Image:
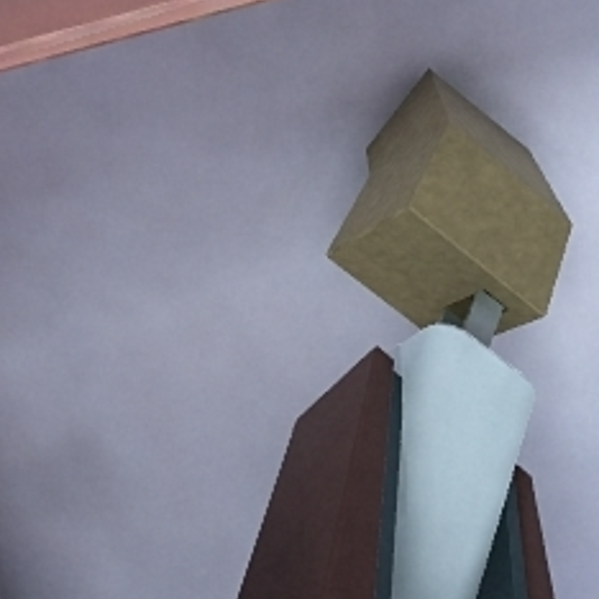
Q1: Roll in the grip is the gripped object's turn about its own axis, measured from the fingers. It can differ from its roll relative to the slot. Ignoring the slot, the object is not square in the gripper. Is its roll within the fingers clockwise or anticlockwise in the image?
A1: Anticlockwise

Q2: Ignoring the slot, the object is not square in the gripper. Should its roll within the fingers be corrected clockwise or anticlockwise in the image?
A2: Clockwise

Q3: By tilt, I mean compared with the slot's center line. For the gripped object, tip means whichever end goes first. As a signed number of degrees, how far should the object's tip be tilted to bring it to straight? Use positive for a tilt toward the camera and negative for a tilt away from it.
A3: +3°

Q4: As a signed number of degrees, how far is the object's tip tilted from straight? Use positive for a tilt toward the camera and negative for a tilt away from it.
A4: -3°

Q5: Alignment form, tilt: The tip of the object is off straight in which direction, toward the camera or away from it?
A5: The tip is off straight by 3° away from the camera.

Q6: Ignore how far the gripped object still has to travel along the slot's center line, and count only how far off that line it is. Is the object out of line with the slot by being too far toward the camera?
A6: Yes
